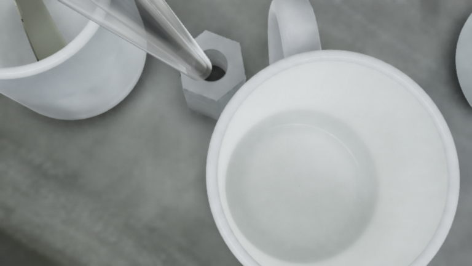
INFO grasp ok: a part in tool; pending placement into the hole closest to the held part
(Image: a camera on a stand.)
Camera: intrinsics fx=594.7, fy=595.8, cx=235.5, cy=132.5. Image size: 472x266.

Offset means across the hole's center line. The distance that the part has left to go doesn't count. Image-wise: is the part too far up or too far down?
Too far down

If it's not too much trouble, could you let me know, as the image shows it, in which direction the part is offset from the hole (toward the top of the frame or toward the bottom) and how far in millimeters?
Toward the bottom of the frame, 1.2 mm

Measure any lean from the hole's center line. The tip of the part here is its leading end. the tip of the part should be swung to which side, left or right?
left

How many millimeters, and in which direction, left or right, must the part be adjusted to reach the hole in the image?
4.8 mm, right

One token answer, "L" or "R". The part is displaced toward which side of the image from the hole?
L

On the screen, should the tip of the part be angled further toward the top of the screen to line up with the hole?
No

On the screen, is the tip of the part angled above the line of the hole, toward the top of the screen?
Yes

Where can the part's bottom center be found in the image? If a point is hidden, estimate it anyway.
(198, 67)

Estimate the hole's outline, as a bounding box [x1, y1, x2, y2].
[194, 49, 227, 81]

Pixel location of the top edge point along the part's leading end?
(198, 54)

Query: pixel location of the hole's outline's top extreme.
(211, 48)

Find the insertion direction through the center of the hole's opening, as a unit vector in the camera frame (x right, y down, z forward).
[-0.02, 0.14, 0.99]

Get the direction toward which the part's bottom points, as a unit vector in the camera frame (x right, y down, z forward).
[0.02, -0.03, 1.00]

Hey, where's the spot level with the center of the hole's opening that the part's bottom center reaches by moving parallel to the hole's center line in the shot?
(198, 68)

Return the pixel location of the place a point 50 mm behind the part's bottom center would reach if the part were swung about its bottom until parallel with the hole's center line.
(191, 27)
